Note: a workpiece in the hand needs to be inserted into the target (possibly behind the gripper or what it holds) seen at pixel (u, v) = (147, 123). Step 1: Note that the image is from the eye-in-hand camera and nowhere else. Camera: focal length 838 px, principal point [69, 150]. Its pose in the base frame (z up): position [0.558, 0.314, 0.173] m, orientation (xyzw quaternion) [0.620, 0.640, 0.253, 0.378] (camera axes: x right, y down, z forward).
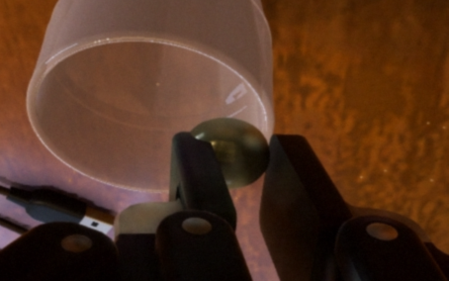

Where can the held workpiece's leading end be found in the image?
[226, 141]

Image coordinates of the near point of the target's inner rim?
[151, 43]

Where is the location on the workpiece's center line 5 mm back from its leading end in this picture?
[225, 159]

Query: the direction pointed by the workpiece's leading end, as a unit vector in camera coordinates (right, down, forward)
[0.18, -0.72, 0.67]

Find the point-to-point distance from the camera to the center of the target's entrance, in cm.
17.3 cm

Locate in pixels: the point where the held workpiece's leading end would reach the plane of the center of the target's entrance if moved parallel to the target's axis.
[227, 131]

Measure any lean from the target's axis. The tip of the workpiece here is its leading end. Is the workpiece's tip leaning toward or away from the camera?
It's leaning away from the camera.

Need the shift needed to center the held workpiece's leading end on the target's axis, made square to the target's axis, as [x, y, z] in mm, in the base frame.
[0.0, -16.3, 0.0]

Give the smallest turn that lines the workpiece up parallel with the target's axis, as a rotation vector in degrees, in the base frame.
[0, 6, 0]

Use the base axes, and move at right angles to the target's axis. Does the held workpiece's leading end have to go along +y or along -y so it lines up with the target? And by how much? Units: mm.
-y, 16.3 mm

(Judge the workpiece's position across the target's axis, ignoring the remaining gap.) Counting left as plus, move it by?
16.3 mm

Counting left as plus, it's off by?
-16.3 mm
